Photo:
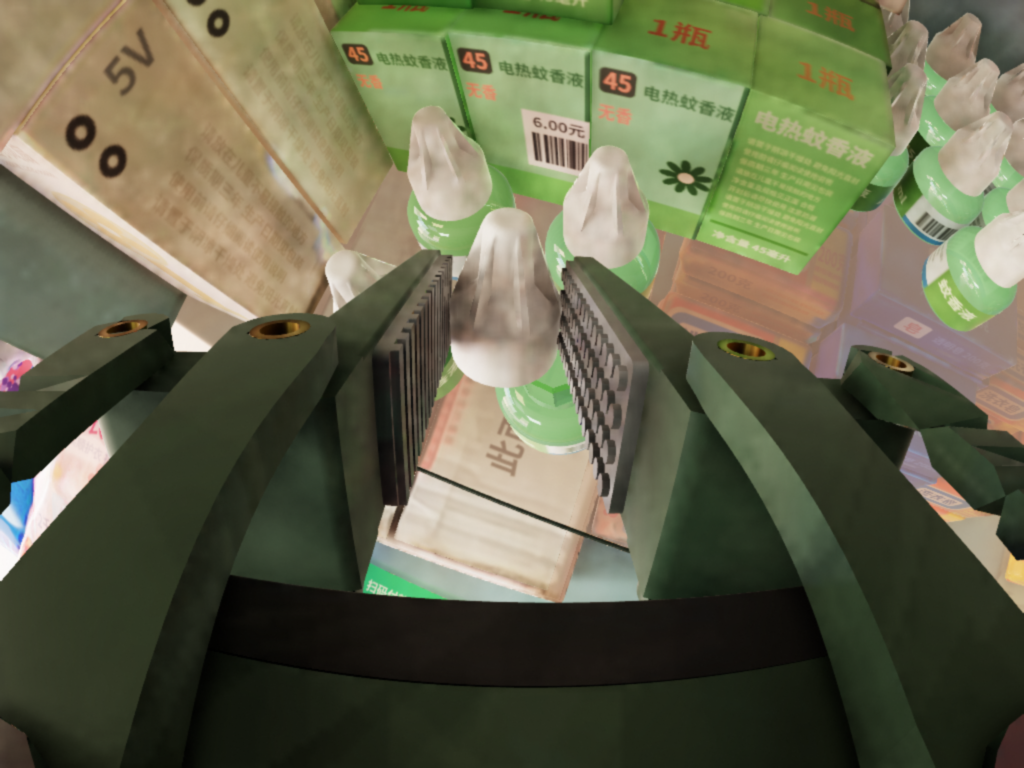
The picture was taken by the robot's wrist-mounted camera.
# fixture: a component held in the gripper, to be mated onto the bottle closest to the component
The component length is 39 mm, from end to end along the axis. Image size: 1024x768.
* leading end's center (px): (504, 345)
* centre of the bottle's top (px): (555, 353)
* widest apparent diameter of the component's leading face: 106 px
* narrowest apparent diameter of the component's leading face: 80 px
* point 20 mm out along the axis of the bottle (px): (552, 325)
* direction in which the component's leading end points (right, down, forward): [-0.03, 0.60, 0.80]
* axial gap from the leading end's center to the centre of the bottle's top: 7 mm
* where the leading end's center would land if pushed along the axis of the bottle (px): (507, 353)

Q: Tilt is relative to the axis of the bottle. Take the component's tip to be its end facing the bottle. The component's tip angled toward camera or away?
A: toward

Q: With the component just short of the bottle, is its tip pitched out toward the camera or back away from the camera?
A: Out toward the camera

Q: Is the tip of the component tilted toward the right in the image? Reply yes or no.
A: no

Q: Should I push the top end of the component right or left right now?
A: Left

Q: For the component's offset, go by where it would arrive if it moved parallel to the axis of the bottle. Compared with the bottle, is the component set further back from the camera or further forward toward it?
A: Further back

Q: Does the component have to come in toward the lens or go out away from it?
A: in
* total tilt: 23 degrees
